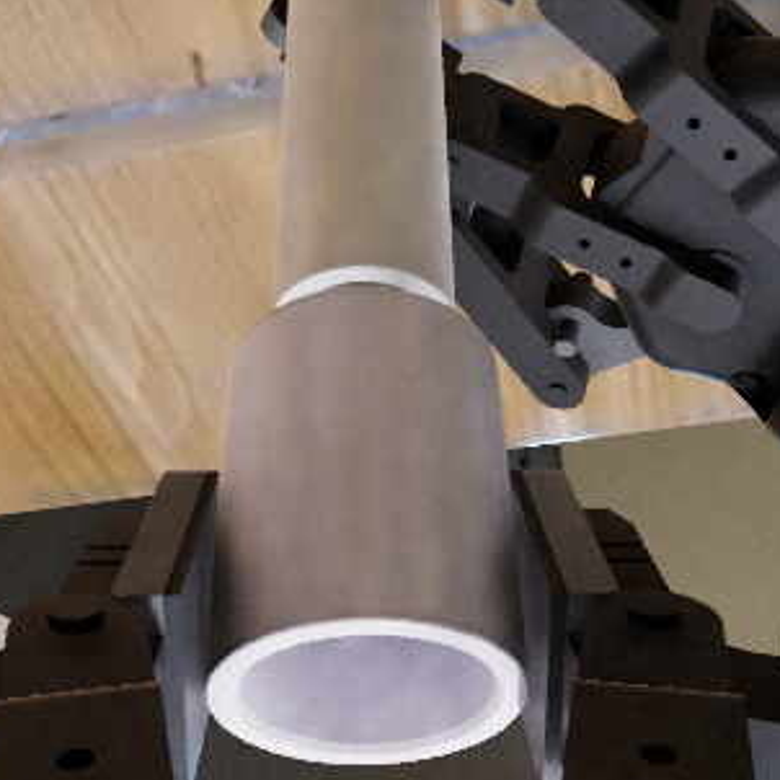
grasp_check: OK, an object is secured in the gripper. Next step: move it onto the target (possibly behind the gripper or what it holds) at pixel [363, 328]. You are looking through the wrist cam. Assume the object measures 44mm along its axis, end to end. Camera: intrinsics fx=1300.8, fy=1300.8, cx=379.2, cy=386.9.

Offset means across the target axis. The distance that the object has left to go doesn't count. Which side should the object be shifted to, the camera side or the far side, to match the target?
The far side, 16 mm.
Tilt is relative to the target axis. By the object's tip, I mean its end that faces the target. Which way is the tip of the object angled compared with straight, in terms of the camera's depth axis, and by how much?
Away from the camera, 3.5°
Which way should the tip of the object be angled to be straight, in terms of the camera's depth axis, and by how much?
Toward the camera, 3.5°
